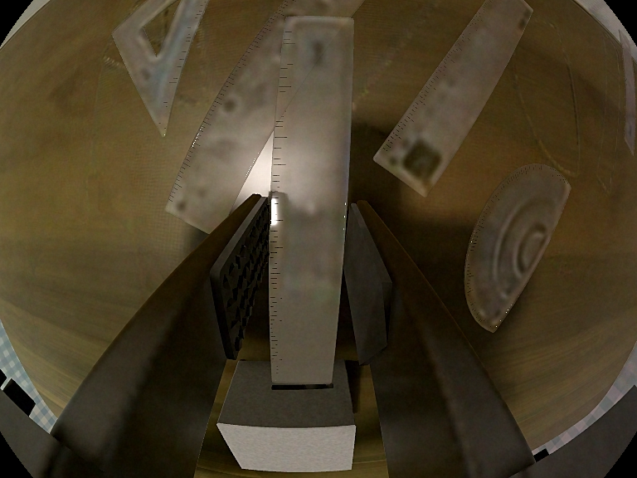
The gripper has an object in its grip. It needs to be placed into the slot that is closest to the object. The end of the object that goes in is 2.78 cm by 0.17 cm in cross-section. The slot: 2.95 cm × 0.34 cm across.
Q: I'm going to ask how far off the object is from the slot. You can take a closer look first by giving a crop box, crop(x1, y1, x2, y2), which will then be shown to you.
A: crop(110, 150, 410, 450)
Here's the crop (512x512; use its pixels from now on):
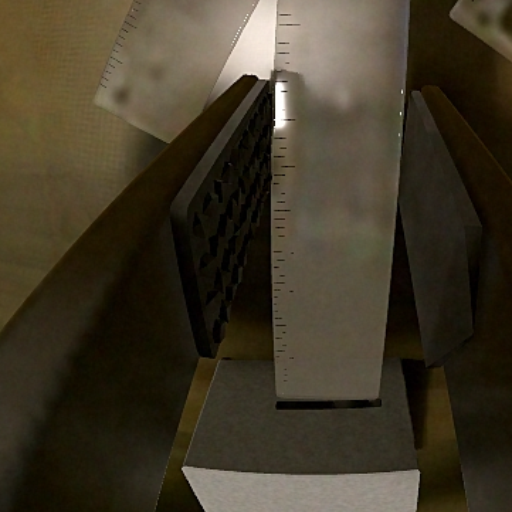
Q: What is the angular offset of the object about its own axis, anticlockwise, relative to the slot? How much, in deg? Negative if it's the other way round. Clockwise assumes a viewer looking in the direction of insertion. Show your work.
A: Across its leading end, its midline runs from (278, 396) to (375, 400)
Matched to the slot, that would run from (278, 396) to (375, 400)
So it's rolled about 0°
So: 0
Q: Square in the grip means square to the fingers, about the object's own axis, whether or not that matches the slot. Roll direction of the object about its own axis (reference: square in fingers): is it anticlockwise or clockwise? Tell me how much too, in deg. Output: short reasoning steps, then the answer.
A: Across its leading end, its midline runs from (278, 396) to (375, 400)
Square in the fingers, that would run from (278, 396) to (375, 400)
So it's rolled about 0°
So: 0 deg
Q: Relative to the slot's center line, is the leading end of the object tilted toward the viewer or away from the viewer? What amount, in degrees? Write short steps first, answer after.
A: If it were straight, the object would be seen about 44° from end-on
It's seen about 47° from end-on
Its rear end leans 47 - 44 = 3° away from the viewer, so its leading end points toward the viewer
So: Toward, 3 deg
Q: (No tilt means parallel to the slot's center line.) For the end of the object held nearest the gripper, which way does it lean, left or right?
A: right
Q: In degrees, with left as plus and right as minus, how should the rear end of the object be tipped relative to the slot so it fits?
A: +6°
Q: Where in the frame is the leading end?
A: (326, 399)
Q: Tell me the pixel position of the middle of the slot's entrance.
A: (328, 405)
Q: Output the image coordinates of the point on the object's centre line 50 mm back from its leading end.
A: (332, 232)
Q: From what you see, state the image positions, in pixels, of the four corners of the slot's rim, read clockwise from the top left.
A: (276, 400), (381, 398), (382, 406), (275, 409)
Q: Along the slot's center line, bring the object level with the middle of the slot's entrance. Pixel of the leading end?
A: (327, 406)
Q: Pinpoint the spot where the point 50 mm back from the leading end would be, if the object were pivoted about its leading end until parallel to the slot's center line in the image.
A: (309, 238)
